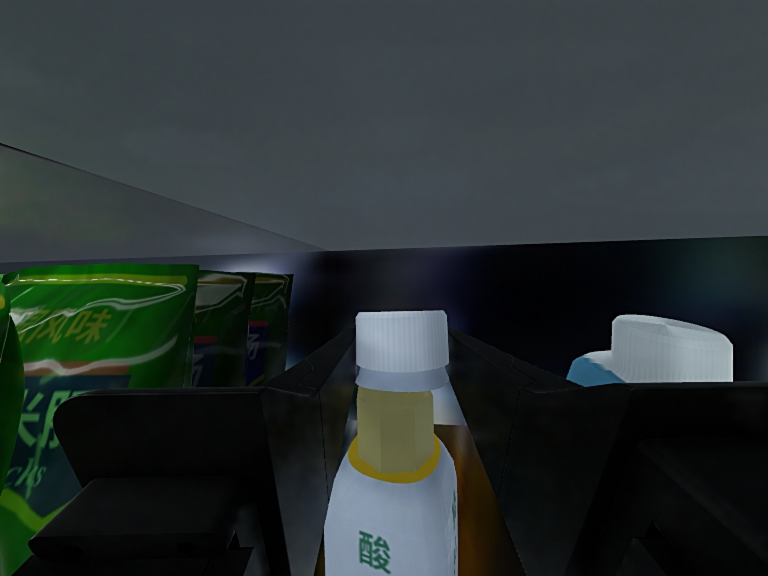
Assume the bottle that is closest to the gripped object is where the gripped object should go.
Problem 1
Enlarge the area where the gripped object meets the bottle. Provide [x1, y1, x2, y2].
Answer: [310, 250, 500, 440]
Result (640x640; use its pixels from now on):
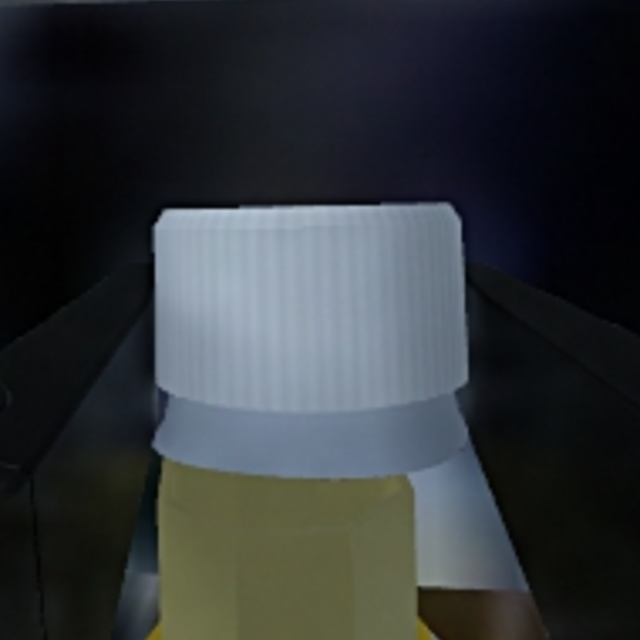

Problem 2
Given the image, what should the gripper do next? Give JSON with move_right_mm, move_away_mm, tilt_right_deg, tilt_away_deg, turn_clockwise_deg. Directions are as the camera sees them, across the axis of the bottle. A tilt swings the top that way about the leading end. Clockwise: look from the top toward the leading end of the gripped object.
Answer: {"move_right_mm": -3.5, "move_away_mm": 0.3, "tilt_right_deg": 0, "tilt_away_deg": -8, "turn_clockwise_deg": 0}
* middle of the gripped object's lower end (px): (311, 429)
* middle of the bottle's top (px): (283, 471)
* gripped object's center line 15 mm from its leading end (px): (308, 301)
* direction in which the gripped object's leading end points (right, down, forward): [0.02, 1.00, -0.09]
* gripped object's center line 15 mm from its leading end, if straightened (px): (309, 304)
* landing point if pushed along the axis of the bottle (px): (312, 472)
